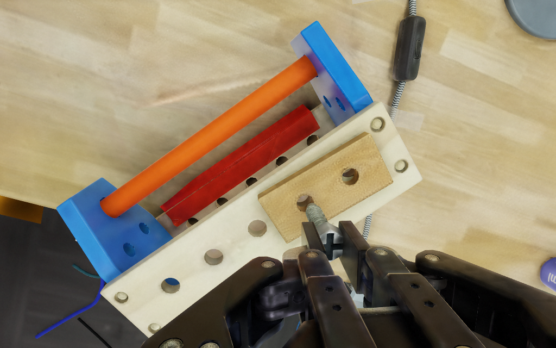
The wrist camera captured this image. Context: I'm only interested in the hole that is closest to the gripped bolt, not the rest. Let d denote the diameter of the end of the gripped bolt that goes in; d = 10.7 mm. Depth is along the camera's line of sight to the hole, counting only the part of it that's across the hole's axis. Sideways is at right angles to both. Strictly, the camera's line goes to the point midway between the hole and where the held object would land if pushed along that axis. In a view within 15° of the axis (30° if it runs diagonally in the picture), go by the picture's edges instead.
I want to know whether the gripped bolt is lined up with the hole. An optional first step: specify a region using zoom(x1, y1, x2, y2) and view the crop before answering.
zoom(260, 170, 360, 270)
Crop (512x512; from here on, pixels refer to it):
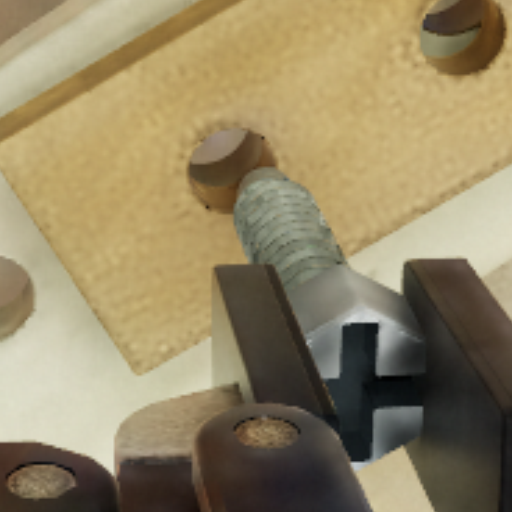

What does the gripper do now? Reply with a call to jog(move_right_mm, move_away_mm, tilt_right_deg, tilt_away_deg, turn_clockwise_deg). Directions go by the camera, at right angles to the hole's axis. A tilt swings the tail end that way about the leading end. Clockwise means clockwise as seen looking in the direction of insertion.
jog(-2.5, -2.2, 2, 0, 0)
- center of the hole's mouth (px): [232, 171]
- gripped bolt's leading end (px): [263, 190]
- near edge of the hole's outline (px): [213, 134]
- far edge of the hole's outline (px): [251, 206]
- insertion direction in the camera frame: [-0.11, -0.28, 0.95]
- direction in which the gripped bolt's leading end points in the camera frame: [-0.08, -0.30, 0.95]
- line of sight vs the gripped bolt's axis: 26.4°
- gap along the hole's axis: 5.4 mm
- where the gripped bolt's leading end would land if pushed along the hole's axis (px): [255, 175]
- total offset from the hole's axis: 3.3 mm
